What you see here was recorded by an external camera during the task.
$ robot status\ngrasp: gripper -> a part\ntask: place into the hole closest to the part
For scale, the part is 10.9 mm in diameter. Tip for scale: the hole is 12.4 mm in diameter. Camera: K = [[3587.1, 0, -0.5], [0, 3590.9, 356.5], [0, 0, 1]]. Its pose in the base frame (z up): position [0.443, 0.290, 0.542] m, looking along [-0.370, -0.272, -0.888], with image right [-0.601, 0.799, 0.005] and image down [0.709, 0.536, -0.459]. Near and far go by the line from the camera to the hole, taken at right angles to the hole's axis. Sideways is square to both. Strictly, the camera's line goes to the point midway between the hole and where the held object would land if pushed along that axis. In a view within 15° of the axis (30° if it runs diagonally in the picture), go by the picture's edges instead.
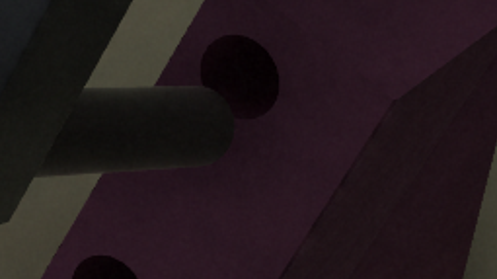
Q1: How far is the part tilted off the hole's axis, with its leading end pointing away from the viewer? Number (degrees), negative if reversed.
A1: 14
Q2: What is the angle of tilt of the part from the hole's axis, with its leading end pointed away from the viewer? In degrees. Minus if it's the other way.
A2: 14
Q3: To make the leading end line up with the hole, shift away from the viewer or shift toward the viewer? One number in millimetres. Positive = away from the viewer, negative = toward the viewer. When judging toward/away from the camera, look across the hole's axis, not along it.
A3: 0
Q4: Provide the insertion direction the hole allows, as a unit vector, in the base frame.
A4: [-0.86, 0.00, -0.52]
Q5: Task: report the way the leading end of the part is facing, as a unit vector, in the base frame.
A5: [-0.65, 0.08, -0.76]
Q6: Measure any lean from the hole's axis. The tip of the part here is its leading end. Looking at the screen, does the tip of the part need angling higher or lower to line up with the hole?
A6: Higher
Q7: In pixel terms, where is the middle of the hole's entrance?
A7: [239, 77]
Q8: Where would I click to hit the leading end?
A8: [202, 126]
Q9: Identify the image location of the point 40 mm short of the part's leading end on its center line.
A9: [76, 131]
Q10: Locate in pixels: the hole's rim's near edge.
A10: [270, 55]
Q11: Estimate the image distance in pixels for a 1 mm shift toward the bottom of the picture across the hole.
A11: 7.2
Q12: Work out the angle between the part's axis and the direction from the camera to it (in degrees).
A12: 23 deg
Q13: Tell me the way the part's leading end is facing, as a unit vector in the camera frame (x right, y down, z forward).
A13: [0.45, -0.07, 0.89]
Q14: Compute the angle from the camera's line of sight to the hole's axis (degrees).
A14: 34 deg
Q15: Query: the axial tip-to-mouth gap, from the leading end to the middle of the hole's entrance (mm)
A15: 15 mm
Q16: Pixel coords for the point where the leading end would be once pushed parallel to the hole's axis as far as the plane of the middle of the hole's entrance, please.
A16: [252, 91]
